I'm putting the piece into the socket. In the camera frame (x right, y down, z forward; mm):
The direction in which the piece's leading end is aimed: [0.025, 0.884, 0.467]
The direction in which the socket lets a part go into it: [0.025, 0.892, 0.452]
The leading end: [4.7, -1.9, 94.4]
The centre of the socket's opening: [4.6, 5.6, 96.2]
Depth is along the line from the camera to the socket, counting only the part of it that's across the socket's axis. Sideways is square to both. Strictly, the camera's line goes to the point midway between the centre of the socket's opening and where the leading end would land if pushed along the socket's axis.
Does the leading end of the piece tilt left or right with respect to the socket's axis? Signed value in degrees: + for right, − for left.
0
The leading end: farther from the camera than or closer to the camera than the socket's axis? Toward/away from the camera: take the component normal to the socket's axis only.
farther
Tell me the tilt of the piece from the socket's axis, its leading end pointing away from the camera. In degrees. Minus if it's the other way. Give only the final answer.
1
